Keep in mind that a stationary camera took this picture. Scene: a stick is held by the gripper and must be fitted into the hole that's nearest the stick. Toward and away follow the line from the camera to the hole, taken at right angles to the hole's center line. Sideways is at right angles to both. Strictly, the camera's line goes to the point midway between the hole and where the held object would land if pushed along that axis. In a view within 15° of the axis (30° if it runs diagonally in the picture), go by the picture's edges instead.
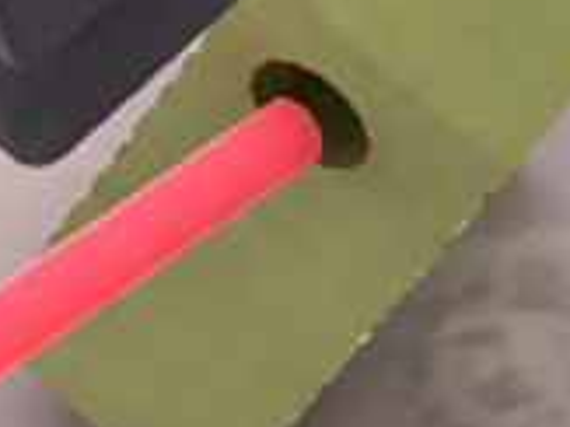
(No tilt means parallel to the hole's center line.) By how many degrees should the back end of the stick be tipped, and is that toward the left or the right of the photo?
13°, toward the right.
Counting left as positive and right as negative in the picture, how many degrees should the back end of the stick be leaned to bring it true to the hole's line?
-13°
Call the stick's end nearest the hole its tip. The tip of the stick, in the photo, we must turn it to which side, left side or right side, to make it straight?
left
